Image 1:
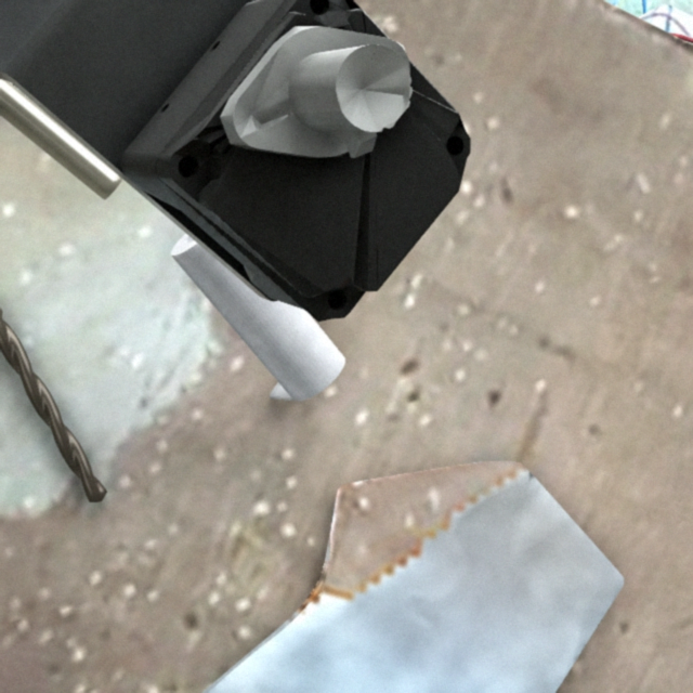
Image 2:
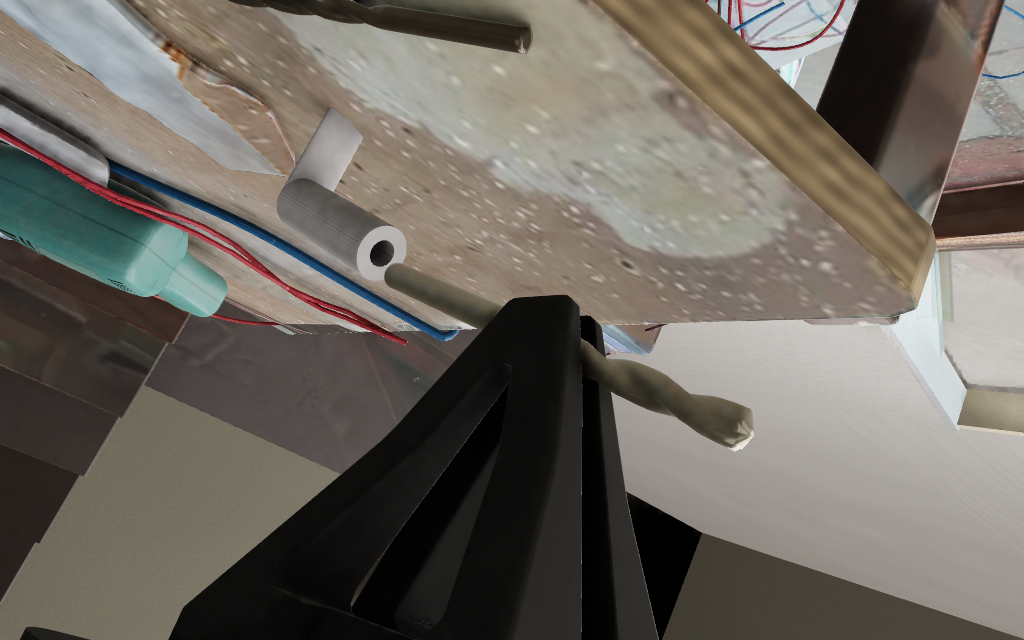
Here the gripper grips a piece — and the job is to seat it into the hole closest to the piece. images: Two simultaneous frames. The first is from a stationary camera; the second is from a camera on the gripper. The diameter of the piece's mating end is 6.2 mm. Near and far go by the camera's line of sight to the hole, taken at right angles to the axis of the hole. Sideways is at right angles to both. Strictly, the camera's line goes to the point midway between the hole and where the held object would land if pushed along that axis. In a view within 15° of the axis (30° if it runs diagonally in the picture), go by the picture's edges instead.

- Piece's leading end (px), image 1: [113, 188]
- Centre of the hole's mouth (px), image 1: [198, 232]
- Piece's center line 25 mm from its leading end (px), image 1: [13, 106]
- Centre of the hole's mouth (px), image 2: [382, 253]
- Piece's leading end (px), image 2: [396, 275]
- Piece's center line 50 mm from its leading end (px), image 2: [526, 333]
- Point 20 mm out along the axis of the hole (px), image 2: [427, 281]
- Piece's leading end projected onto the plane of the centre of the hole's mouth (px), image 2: [352, 248]
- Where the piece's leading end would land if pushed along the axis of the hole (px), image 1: [173, 259]
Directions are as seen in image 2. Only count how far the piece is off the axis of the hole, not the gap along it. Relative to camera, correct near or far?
Far
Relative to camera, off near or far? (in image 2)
Near
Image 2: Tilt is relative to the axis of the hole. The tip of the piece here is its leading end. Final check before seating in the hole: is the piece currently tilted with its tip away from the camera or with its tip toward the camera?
It is tilted with its tip 9.8° away from the camera.
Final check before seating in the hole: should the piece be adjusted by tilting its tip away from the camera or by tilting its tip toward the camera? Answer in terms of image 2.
It should be adjusted by tilting its tip 9.8° toward the camera.
